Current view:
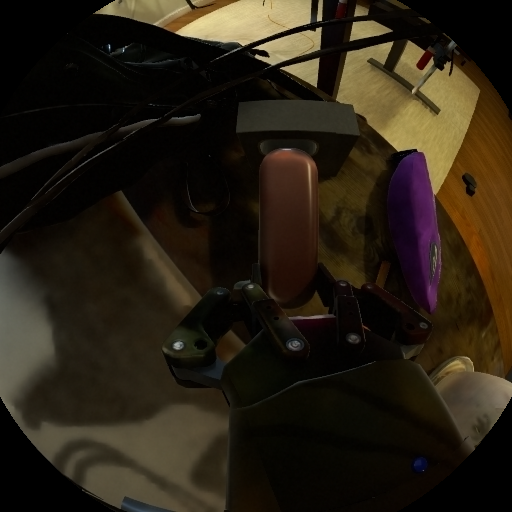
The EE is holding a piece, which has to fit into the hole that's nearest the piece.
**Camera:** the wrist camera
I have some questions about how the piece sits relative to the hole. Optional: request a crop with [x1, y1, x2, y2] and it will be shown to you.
[130, 80, 440, 390]
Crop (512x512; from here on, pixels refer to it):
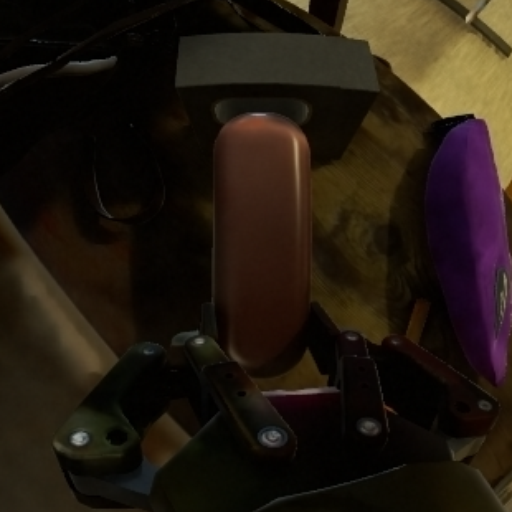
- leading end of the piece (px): [260, 116]
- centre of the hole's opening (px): [261, 112]
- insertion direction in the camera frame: [0.03, -1.00, 0.00]
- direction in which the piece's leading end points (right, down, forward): [0.01, -1.00, -0.10]
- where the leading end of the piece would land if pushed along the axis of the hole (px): [260, 100]
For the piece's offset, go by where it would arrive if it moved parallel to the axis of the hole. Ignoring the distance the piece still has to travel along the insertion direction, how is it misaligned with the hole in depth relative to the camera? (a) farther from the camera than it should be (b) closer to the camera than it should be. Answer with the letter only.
b
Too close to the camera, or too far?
Too close.
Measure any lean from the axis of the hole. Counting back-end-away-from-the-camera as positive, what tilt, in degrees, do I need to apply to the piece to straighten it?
-6 degrees
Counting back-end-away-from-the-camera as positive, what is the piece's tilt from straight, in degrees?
6 degrees
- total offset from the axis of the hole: 14.0 mm
